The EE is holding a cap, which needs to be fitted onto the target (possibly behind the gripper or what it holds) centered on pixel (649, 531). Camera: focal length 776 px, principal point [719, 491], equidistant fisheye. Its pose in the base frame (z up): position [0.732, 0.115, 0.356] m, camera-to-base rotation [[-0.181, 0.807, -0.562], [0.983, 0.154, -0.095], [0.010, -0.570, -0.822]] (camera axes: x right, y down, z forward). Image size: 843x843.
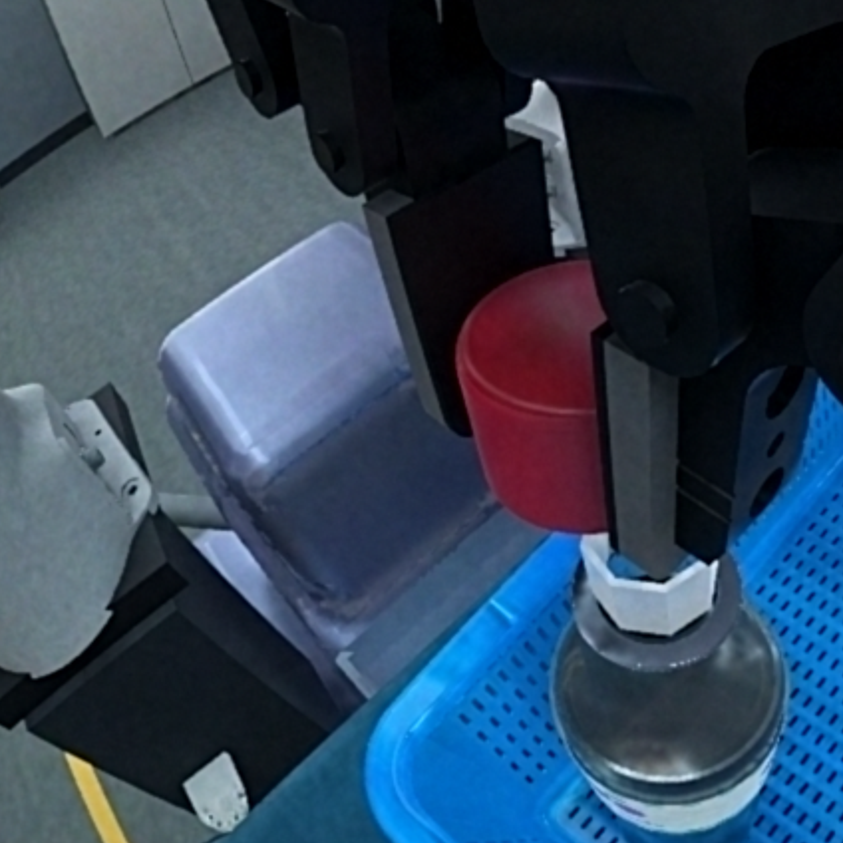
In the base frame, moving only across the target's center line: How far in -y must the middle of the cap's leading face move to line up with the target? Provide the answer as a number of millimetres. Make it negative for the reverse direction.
-4.4
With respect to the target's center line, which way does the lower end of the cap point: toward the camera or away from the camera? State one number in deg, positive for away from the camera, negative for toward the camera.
-3
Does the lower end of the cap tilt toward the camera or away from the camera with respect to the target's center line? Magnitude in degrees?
3 degrees toward
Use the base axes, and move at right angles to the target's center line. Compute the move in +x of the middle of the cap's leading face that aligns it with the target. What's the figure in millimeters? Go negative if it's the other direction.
-7.0
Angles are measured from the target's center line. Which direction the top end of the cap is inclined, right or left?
It is inclined to the right.
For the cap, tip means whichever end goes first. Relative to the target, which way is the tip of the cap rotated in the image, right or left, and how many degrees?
Left, 3 degrees
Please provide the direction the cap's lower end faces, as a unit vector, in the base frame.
[0.07, -0.03, -1.00]
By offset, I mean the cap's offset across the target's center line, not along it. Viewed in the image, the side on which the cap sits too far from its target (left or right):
Left
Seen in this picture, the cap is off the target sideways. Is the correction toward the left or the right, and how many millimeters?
Toward the right, 6.7 mm
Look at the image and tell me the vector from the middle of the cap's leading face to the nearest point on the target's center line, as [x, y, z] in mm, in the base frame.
[-7.0, 4.4, 0.0]
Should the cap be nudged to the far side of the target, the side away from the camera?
Yes
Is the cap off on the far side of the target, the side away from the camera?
No
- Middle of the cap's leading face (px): [591, 445]
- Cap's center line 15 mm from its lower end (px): [581, 362]
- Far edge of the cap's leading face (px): [581, 371]
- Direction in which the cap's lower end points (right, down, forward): [-0.05, 0.62, 0.78]
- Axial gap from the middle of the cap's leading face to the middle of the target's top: 31.7 mm
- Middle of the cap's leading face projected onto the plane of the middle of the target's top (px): [614, 561]
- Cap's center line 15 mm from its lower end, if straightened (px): [576, 368]
